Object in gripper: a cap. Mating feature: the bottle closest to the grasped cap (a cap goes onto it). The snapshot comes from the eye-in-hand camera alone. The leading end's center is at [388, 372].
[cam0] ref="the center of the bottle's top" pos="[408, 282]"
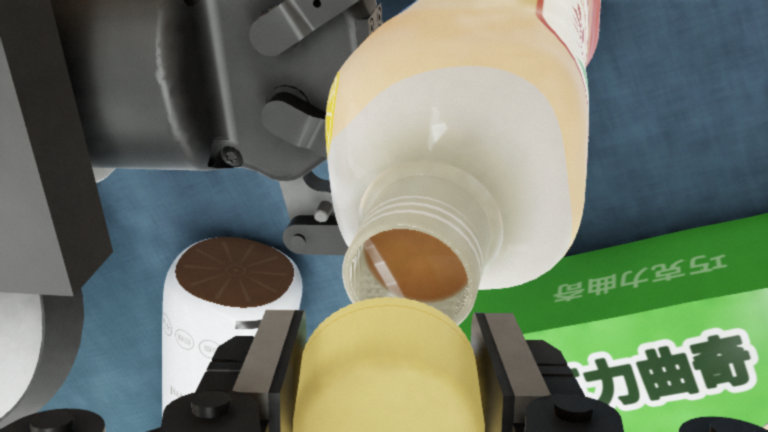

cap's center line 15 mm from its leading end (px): [388, 427]
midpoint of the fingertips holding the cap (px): [388, 377]
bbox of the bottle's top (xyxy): [342, 222, 477, 338]
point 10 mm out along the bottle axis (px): [396, 313]
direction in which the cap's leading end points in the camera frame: [0.00, -0.42, 0.91]
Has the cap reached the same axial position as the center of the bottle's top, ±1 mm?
no
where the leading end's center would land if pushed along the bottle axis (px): [408, 314]
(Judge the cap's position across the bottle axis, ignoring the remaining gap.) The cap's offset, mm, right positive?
2.1 mm
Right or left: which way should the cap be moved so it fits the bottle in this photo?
left
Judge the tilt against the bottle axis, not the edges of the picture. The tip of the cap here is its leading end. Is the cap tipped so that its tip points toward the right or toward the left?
Its tip points toward the left.
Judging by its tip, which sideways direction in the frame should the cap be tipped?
Right
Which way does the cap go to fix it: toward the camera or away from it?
Toward the camera, 7.2 mm.
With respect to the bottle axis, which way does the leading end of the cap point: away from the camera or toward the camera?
away
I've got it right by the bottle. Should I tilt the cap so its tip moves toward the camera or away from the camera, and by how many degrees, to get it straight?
Tip toward the camera, 8°
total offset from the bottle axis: 7.5 mm
